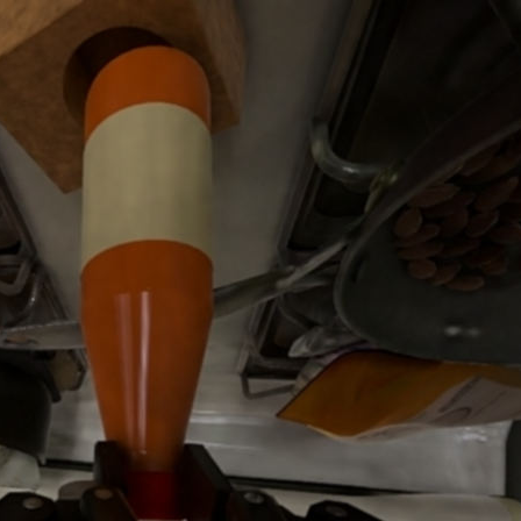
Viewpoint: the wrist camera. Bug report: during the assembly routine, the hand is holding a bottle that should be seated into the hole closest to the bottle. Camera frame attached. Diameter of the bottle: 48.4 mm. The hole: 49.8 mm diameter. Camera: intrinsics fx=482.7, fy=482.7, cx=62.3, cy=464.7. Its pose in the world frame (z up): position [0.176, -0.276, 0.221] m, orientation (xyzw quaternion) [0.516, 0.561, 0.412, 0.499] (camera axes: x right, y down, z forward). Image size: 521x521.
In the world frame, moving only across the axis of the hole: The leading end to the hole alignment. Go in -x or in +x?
+x

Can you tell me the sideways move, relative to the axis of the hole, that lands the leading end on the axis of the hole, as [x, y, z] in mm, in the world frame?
[1.1, -9.1, 0.0]

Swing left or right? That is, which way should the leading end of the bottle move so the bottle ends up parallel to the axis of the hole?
right

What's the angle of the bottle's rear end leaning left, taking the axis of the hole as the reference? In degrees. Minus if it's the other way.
-6

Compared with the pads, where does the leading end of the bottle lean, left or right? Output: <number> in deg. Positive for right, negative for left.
0

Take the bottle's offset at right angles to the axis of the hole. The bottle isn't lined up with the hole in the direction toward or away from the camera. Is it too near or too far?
Too near

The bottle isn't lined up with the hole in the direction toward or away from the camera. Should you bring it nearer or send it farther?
Farther

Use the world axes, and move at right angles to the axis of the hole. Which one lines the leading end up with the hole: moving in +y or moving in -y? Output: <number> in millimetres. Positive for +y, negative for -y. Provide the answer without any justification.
-9

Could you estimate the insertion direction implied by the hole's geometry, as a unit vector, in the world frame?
[0.00, 0.00, -1.00]

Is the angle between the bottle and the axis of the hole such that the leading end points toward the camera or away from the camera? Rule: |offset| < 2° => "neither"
neither

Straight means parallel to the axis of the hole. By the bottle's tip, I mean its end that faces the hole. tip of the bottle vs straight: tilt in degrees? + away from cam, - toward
-2°

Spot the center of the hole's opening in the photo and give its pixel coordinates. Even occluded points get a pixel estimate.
(124, 92)

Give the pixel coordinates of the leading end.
(146, 100)

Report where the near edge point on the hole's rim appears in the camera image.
(131, 26)

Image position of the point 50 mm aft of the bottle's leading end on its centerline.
(145, 217)

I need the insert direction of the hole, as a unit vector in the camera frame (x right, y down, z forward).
[0.14, -0.98, 0.16]

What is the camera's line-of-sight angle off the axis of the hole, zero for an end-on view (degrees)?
43°

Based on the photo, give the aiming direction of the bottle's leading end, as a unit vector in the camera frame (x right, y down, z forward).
[0.03, -0.99, 0.14]

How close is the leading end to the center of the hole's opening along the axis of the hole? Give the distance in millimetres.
4 mm

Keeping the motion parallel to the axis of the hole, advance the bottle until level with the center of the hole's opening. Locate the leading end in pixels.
(147, 92)

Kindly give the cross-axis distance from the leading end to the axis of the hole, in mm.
9 mm
